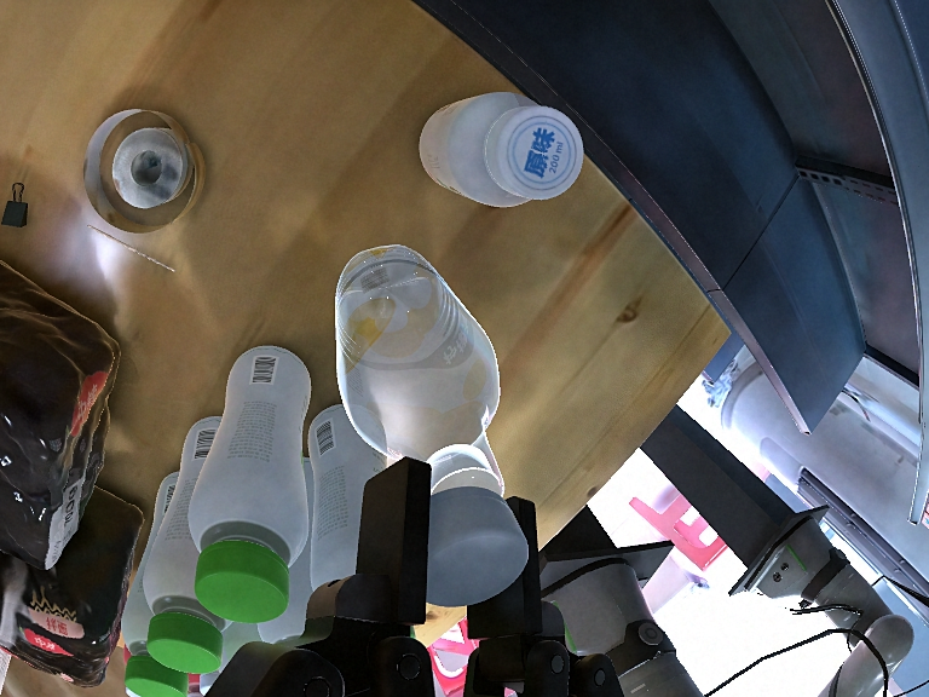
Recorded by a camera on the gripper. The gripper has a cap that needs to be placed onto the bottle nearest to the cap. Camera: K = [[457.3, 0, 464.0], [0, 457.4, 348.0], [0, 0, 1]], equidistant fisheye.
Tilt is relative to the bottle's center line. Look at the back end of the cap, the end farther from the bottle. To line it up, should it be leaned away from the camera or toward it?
Away
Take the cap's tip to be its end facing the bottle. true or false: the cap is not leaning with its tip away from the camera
false
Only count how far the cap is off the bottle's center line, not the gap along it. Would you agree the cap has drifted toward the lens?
Yes
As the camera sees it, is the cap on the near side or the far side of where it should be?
the near side
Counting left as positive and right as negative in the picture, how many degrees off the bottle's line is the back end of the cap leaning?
-1.8°
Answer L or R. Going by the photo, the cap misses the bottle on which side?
L
